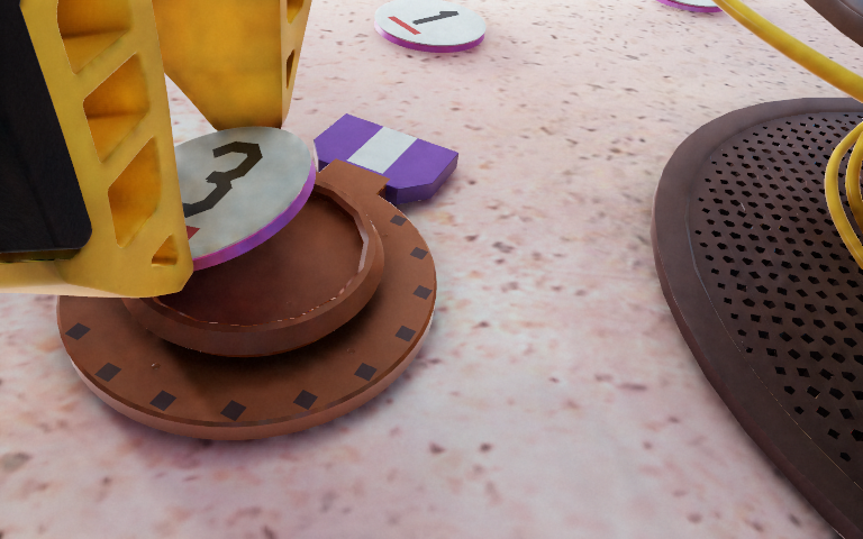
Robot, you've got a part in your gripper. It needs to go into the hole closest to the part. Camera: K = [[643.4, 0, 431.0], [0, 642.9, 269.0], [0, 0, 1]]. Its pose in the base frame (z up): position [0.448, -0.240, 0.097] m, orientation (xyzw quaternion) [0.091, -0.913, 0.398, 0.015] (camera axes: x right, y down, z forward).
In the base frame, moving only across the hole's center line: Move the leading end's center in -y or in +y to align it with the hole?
+y
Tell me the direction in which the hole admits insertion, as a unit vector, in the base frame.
[0.00, 0.00, -1.00]
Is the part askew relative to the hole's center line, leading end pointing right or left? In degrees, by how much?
right, 16 degrees
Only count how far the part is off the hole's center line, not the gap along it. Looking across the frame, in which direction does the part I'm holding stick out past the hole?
To the left.
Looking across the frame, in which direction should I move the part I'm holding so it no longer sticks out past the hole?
To the right.
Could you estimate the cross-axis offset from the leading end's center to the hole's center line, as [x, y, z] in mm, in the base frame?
[-8.0, 1.6, 0.0]
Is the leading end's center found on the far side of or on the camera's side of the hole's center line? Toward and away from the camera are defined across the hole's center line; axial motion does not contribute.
far side
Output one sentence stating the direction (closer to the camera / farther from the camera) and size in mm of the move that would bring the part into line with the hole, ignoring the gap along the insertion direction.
Move it 5 mm closer to the camera.
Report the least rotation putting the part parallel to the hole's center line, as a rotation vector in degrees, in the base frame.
[3, -16, 0]
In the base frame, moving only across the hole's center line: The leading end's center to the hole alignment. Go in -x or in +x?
-x
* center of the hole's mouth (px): [254, 240]
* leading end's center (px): [212, 200]
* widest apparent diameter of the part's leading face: 222 px
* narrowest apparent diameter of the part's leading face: 113 px
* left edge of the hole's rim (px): [133, 254]
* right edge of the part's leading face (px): [314, 165]
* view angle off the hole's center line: 49 degrees
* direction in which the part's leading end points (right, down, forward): [0.19, 0.71, 0.68]
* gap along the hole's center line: 7 mm
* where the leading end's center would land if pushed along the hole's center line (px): [217, 228]
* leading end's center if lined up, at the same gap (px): [251, 213]
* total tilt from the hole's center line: 17 degrees
